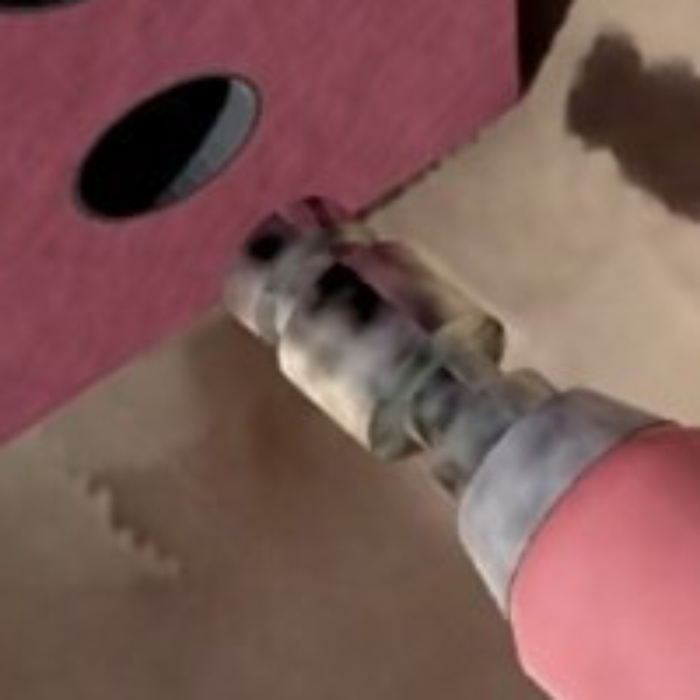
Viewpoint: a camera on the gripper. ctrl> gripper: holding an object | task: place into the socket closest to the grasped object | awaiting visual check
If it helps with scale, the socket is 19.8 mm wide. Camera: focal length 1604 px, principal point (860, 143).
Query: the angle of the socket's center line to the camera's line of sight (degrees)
59 degrees
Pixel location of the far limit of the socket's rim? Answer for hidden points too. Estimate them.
(201, 184)
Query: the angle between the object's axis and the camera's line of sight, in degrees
54 degrees
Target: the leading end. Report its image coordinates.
(281, 253)
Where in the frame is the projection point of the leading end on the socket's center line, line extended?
(267, 263)
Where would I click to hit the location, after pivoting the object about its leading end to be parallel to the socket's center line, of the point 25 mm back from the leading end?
(432, 430)
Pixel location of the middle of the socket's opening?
(170, 148)
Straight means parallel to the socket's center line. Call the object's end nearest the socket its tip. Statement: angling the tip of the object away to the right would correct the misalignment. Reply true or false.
true
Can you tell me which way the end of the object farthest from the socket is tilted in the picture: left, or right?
Right
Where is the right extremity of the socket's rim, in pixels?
(250, 90)
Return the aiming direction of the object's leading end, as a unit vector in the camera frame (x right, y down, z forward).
[-0.77, -0.51, 0.38]
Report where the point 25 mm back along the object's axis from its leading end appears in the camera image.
(446, 393)
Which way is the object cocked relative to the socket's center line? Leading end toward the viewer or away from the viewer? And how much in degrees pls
away, 10 degrees
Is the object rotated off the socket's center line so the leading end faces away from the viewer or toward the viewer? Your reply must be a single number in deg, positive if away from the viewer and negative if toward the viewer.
10
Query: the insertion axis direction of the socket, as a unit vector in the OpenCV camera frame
[-0.69, -0.68, 0.26]
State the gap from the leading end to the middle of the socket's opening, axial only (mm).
17.2 mm
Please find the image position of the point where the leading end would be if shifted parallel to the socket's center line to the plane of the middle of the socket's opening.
(185, 139)
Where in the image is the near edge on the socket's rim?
(135, 107)
